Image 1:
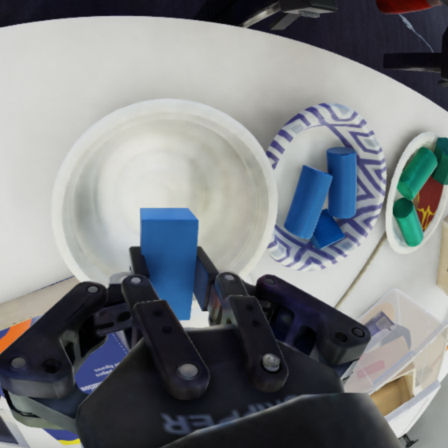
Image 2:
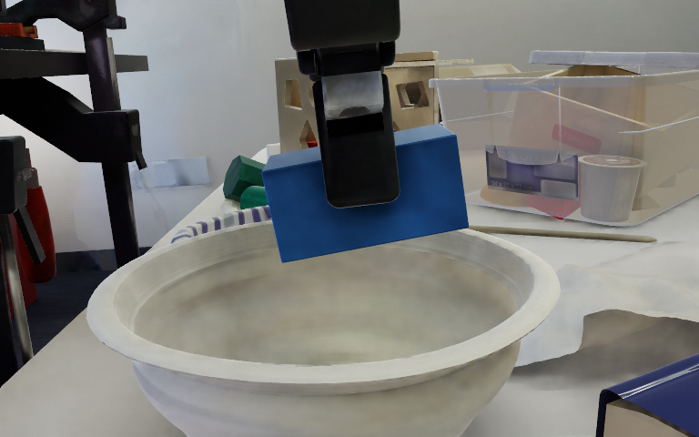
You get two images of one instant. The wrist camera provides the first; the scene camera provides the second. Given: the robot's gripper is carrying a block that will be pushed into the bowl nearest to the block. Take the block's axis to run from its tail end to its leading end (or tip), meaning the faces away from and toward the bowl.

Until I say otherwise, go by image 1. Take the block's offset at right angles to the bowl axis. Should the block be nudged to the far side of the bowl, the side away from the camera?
No
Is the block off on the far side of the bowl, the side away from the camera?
Yes
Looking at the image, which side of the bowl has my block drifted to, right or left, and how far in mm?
Left, 9.5 mm
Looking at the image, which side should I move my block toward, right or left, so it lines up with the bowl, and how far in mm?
Right, 9.5 mm
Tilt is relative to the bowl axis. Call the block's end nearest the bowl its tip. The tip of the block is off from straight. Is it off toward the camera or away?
away
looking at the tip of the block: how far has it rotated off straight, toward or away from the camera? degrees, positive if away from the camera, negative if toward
+8.3°
